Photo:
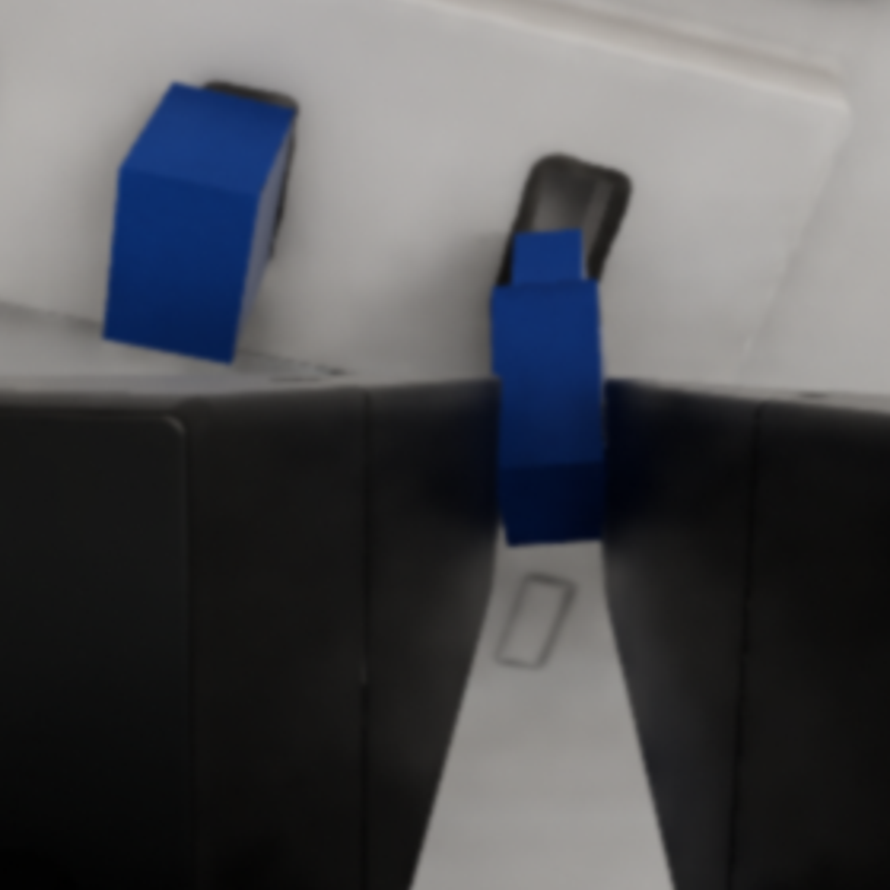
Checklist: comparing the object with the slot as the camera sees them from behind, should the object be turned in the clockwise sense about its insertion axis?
Yes

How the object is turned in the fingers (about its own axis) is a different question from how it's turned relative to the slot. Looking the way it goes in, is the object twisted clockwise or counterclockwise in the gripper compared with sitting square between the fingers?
It's twisted counterclockwise in the gripper.

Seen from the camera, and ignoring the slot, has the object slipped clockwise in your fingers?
No
